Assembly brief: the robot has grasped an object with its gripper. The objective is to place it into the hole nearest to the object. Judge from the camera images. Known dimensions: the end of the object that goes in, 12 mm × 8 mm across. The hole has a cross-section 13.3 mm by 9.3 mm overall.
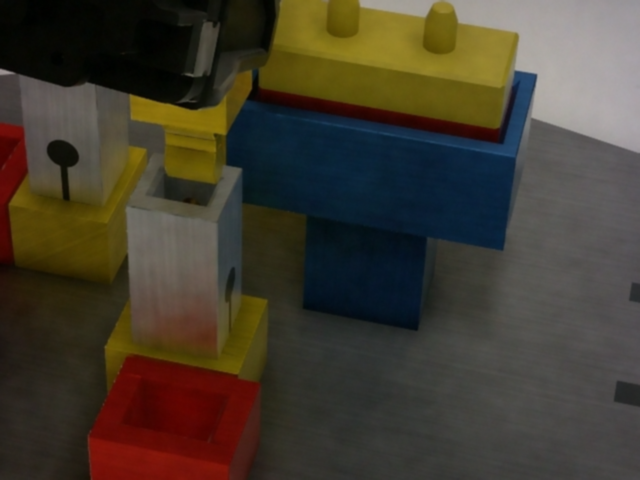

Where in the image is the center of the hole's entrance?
(184, 186)
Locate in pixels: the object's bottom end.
(194, 175)
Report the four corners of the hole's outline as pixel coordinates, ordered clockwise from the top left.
(161, 167), (221, 178), (208, 205), (147, 194)
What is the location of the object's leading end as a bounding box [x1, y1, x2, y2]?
[166, 165, 223, 186]
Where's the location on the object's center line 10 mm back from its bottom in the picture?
(193, 139)
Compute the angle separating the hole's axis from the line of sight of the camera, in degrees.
51.3
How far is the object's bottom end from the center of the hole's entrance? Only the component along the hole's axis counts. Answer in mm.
3.1 mm
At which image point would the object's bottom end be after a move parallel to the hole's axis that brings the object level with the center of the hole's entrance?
(194, 186)
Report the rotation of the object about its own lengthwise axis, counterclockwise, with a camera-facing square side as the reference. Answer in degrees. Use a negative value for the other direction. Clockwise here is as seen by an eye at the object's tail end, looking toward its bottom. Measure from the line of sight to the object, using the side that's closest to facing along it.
-19.2
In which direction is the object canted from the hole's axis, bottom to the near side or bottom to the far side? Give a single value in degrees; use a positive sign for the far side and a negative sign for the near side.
-3.3
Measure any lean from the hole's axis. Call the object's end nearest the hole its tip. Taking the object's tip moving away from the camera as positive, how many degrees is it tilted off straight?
-3.3°
